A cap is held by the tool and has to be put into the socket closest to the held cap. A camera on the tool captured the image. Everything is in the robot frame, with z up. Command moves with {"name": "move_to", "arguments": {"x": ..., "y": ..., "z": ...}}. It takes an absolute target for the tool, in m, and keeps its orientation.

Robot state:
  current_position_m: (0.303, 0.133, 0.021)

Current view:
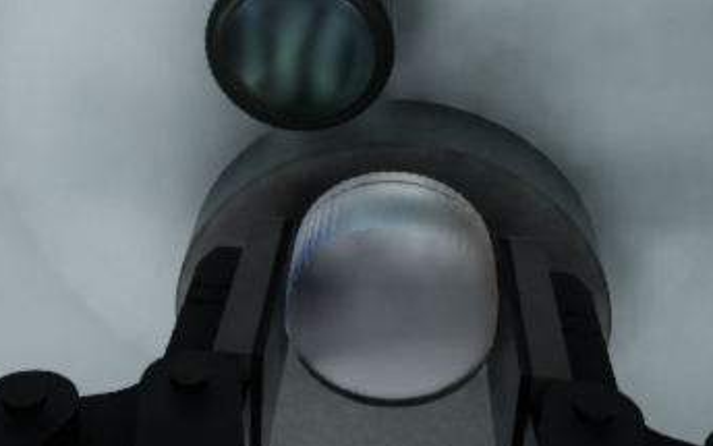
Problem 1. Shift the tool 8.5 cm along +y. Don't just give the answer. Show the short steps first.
Now at (0.303, 0.133, 0.021)
Move by (0.000, 0.085, 0.000)
x: 0.303 + 0.000 = 0.303
y: 0.133 + 0.085 = 0.218
z: 0.021 + 0.000 = 0.021
=> {"name": "move_to", "arguments": {"x": 0.303, "y": 0.218, "z": 0.021}}
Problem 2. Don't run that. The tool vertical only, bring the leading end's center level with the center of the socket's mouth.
{"name": "move_to", "arguments": {"x": 0.303, "y": 0.133, "z": 0.018}}
